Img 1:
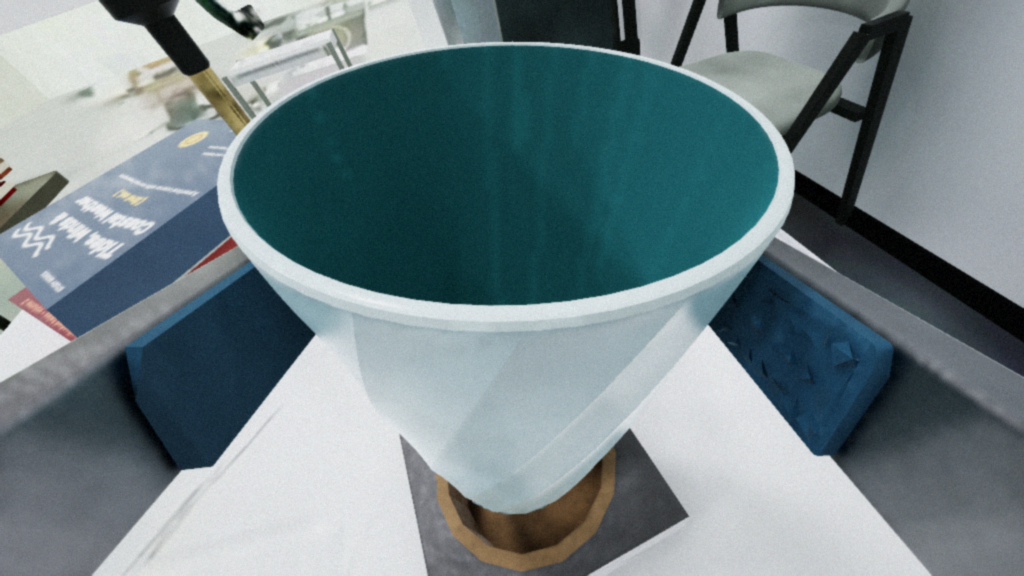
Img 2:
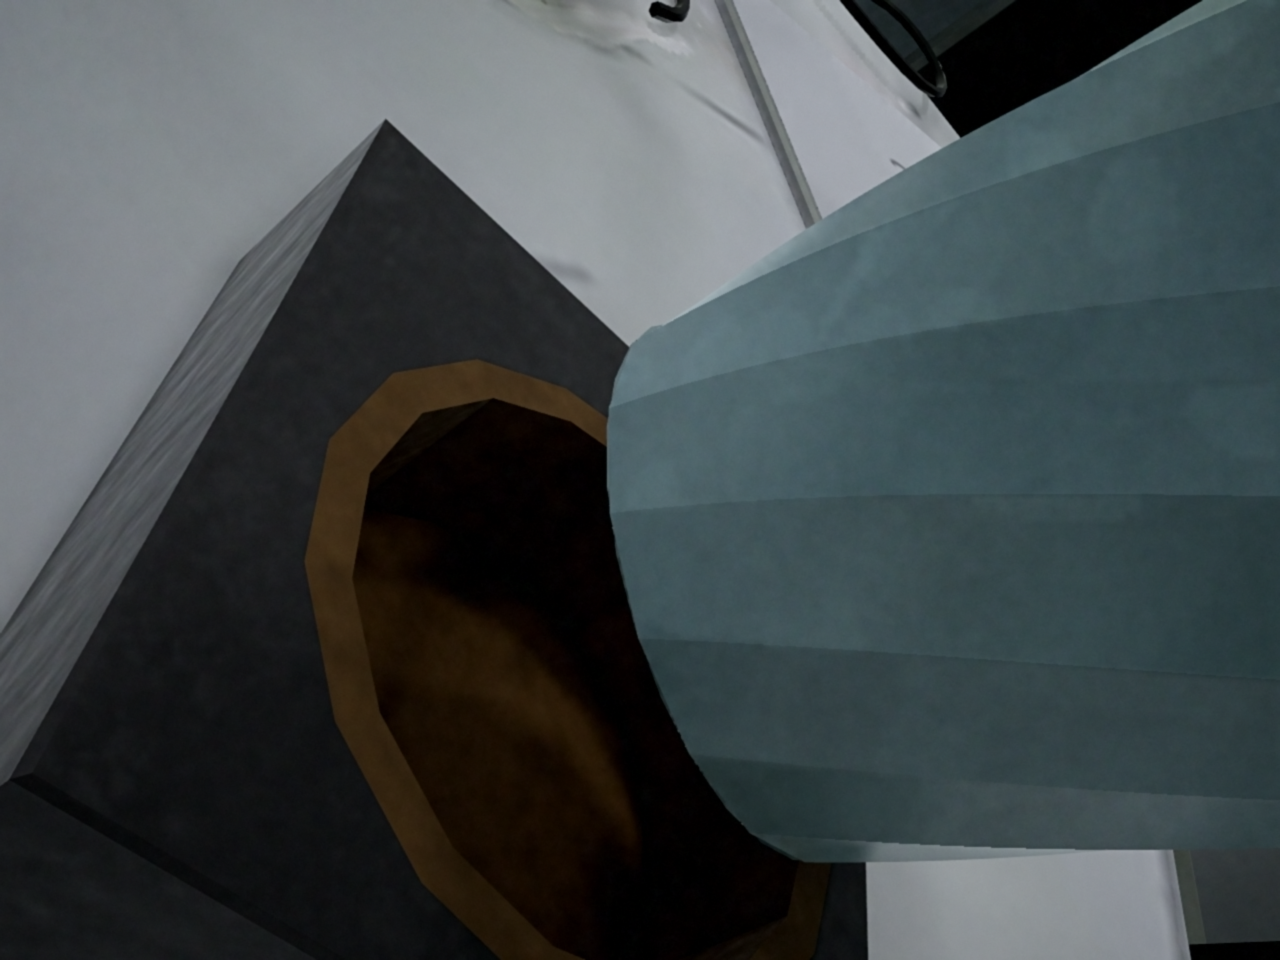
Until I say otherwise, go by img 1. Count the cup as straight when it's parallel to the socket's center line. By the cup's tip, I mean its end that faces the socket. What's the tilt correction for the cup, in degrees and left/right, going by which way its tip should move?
13° right
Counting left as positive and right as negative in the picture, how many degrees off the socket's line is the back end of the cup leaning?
-13°
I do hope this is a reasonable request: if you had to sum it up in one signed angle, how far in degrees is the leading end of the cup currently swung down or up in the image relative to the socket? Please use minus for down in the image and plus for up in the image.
-2°
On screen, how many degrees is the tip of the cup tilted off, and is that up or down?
2°, down
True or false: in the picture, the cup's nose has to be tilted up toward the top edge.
True
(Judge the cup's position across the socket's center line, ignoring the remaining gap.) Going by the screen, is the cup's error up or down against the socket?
The error is up on the screen.
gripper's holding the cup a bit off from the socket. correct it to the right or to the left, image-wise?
to the left
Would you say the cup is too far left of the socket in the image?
No
